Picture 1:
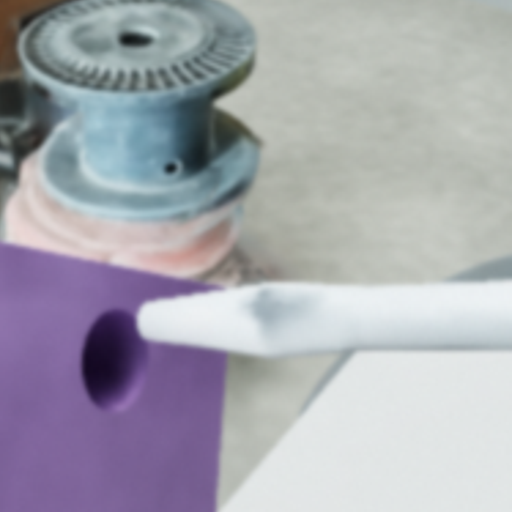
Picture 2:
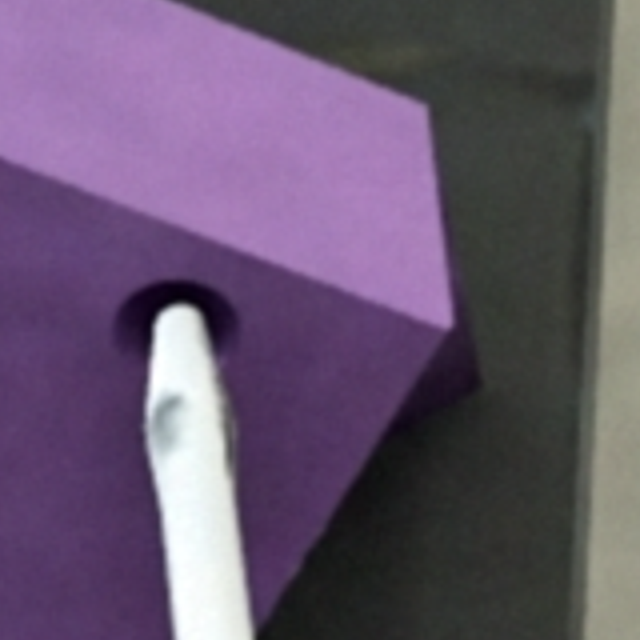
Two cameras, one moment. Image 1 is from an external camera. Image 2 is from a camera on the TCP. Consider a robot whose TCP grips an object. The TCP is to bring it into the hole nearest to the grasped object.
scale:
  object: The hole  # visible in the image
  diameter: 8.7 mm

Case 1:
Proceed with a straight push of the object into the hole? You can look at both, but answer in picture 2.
Not yet. Tilt the object's back end 3° left, pivoting on its leading end. Move the object 3.5 mm farther from the camera. Then push it straight in.
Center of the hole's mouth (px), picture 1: (116, 360)
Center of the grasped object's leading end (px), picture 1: (148, 321)
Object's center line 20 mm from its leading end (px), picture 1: (386, 314)
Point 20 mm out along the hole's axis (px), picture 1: (333, 374)
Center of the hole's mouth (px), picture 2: (176, 331)
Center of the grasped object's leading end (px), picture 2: (180, 325)
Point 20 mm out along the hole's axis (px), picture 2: (182, 521)
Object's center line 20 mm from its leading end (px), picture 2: (202, 510)
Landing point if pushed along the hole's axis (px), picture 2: (179, 288)
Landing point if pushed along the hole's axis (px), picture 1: (109, 320)
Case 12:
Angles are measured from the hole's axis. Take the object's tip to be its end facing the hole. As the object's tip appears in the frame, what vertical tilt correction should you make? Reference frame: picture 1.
Tip tilted up
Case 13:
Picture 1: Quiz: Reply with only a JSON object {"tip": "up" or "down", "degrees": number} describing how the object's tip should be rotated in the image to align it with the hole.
{"tip": "up", "degrees": 3}
